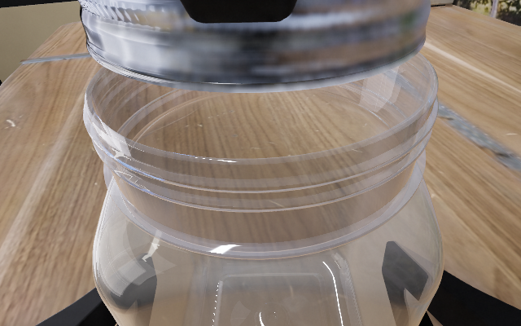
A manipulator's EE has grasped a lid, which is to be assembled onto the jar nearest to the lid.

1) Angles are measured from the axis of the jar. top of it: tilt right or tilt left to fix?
left
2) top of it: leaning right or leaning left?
right
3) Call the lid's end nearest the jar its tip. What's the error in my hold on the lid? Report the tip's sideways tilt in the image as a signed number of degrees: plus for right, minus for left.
-1.7°
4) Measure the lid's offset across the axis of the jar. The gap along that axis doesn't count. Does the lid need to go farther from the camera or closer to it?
Closer to the camera, by 18.0 mm.
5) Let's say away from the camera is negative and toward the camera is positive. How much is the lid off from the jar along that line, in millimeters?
-18.0 mm
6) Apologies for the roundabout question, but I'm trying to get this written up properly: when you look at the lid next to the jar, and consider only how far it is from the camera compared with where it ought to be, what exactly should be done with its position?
Move it closer to the camera
